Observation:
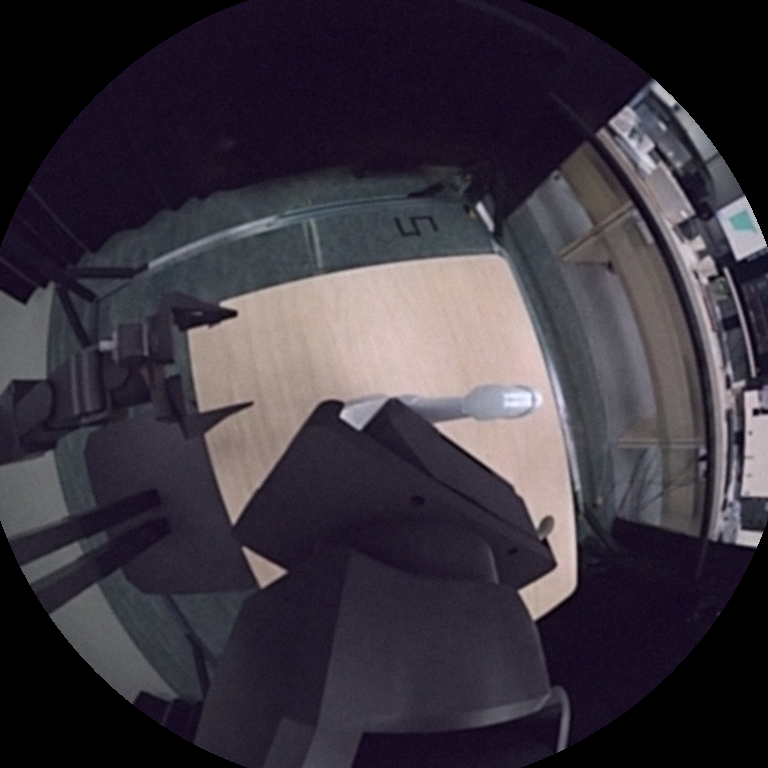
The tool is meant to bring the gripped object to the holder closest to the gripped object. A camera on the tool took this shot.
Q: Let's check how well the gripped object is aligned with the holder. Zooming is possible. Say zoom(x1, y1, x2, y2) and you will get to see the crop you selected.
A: zoom(310, 360, 460, 510)
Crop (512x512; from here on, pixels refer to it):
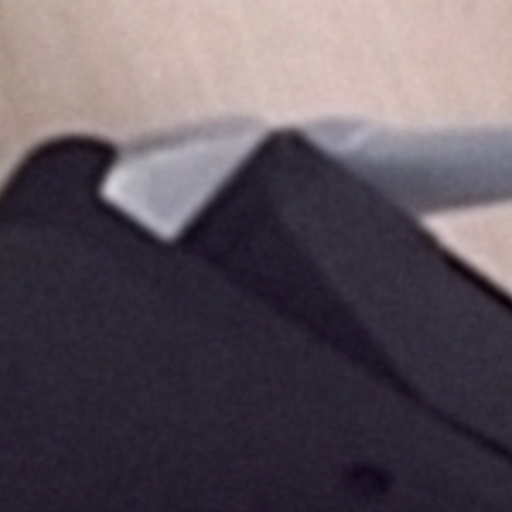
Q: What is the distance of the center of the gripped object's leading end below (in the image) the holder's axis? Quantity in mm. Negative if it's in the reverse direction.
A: 0
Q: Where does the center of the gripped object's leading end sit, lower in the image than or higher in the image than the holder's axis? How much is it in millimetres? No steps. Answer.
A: 0 mm
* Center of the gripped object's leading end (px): [183, 192]
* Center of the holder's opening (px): [190, 192]
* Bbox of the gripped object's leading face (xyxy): [144, 152, 222, 232]
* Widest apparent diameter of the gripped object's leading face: 80 px
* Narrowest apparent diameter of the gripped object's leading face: 78 px
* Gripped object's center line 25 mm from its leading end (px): [203, 191]
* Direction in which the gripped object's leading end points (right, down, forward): [-0.29, 0.13, 0.95]
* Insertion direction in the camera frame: [-0.19, 0.13, 0.97]
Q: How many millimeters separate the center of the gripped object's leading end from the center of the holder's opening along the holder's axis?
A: Hard to tell from nearly end-on: probably 0 to 9 mm. A look from the side would help.
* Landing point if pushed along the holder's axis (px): [182, 192]
